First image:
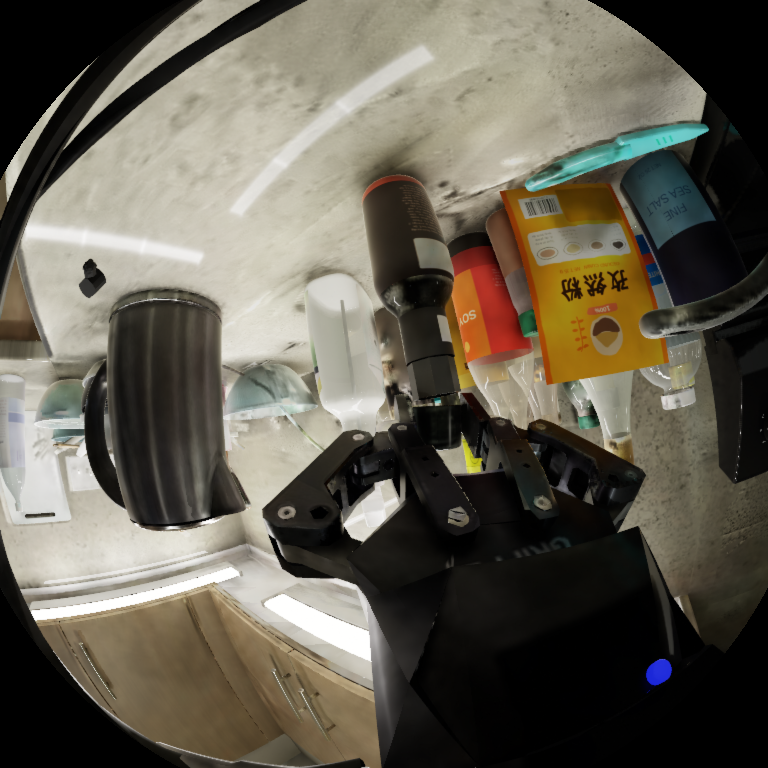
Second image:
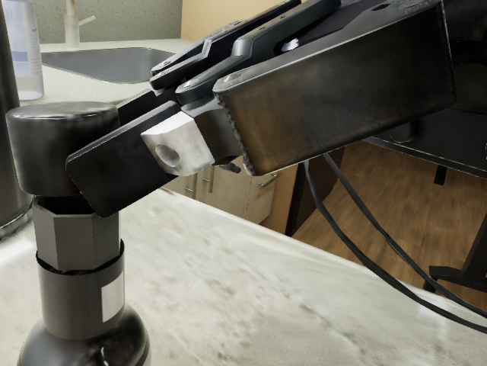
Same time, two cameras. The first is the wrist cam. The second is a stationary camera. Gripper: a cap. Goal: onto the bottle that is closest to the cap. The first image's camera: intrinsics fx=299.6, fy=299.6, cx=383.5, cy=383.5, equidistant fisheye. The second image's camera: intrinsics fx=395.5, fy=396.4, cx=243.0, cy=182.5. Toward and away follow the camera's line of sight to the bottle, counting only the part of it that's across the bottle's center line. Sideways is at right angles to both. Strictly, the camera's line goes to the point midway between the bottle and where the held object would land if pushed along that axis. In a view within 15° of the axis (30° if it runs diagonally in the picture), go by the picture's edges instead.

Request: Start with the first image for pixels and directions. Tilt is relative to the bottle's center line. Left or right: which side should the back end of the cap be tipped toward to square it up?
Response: Right
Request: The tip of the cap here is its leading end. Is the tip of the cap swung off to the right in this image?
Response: Yes.
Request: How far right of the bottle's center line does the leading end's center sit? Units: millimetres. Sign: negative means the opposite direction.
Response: -4
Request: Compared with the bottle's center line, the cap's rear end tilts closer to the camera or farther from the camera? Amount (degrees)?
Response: 3 degrees farther
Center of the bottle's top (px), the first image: x=437, y=396
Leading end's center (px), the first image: x=432, y=405
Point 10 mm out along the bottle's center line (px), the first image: x=440, y=413
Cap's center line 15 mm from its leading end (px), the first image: x=433, y=431
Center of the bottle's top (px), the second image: x=78, y=196
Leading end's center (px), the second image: x=75, y=179
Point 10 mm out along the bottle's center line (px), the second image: x=76, y=170
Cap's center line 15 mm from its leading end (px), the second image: x=69, y=136
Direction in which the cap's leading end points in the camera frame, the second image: [0.00, 0.94, 0.34]
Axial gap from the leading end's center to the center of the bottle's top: 5 mm
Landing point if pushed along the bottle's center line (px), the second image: x=76, y=192
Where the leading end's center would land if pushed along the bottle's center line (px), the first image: x=431, y=397
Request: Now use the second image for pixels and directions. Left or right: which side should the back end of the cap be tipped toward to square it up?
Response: Right
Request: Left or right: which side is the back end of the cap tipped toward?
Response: Left
